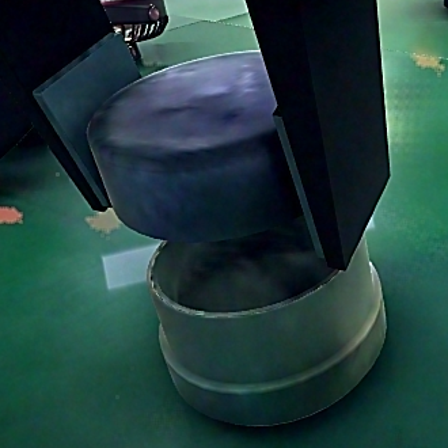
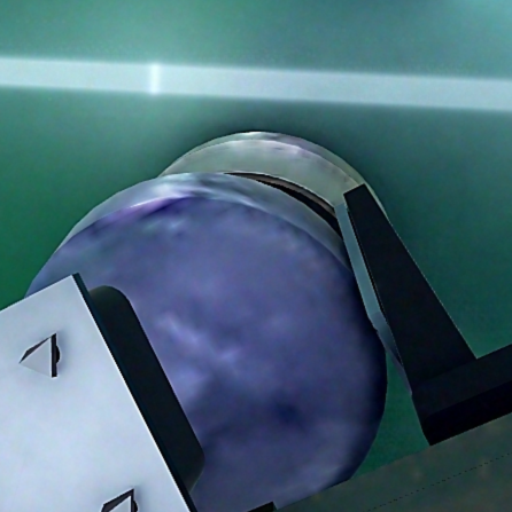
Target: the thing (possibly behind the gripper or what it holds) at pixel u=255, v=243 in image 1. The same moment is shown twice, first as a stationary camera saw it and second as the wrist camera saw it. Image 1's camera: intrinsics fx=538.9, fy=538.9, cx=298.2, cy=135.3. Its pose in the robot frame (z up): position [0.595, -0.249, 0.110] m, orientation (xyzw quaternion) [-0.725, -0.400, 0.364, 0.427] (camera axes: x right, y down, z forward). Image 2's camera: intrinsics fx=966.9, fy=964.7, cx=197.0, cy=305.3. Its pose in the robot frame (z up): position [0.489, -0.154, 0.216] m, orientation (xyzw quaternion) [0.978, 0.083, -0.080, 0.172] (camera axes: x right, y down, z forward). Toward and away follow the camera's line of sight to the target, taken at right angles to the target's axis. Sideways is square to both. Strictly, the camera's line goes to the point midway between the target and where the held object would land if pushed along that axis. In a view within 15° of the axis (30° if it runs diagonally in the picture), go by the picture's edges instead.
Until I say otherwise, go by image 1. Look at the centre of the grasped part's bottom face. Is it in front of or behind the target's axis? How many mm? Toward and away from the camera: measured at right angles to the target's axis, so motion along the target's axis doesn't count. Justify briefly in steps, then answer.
Image 1: leading end at [233, 164], target at [255, 243]
Image 2: leading end at [203, 340], target at [242, 307]
Let g be the gap along the axis, d the offset away from image 1's camera, and s the offset to the right in image 1
s ≈ -0.4 mm
In image 1 it looks 20.8 mm out along the axis: 0.85 g + 0.52 d = 20.8
In image 2 it looks -4.0 mm across the axis (right is positive): -1.0 d - 0.01 s = -4.0
Solving: g = 22.0 mm, d = 4.0 mm
Final answer: 4.0 mm behind
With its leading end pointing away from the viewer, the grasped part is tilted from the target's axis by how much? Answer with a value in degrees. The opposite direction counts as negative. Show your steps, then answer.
If it were straight, the grasped part would be seen about 67° from end-on
It's seen about 61° from end-on
Its tail end leans 67 - 61 = 6° toward the viewer, so its leading end points away from the viewer
Final answer: 6
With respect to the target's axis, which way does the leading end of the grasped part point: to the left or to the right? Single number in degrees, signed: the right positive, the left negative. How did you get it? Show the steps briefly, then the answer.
Leading end at [233, 164]
20 mm back along its center line: [216, 93]
If it were straight, that would be at [214, 91]
The difference has a component of 1.7 px to the right
At about 4.16 px/mm, that's 1.7 / 4.16 = 0.4 mm
Its tail end leans asin(0.4 / 20) = 1° that way, so its leading end points to the left
Final answer: -1
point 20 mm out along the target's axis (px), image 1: [238, 177]
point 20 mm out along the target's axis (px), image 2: [226, 343]
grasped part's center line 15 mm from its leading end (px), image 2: [196, 373]
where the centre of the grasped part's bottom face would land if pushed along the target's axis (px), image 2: [223, 301]
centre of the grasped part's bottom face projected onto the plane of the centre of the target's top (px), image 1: [252, 236]
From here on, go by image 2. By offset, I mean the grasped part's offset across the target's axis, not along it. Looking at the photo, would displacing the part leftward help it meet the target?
No
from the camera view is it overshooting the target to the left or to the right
to the left
